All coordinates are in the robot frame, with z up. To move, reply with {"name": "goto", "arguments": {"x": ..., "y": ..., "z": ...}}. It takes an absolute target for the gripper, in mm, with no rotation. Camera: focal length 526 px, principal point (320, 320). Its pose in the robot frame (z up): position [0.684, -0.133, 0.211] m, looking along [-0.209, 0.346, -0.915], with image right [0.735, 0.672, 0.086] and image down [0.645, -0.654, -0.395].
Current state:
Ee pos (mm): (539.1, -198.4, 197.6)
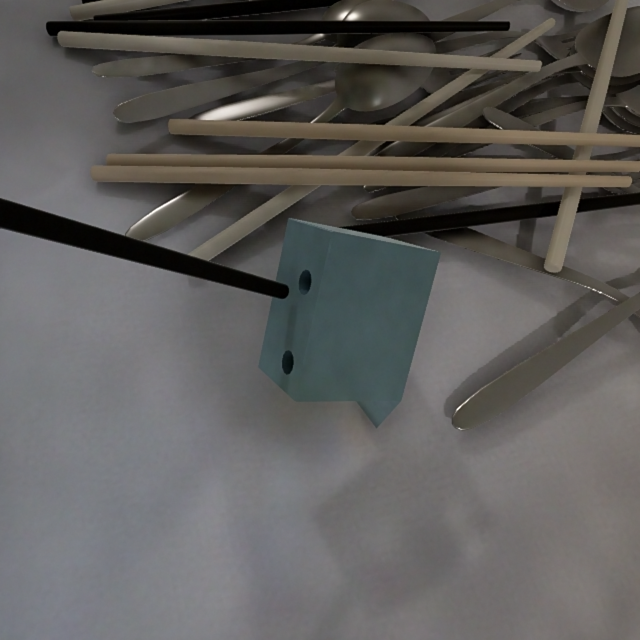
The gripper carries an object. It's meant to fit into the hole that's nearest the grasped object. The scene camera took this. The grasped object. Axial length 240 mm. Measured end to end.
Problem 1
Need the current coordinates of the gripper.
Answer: (539.1, -198.4, 197.6)
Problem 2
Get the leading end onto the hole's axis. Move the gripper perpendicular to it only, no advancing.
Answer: {"name": "goto", "arguments": {"x": 540.4, "y": -196.0, "z": 203.1}}
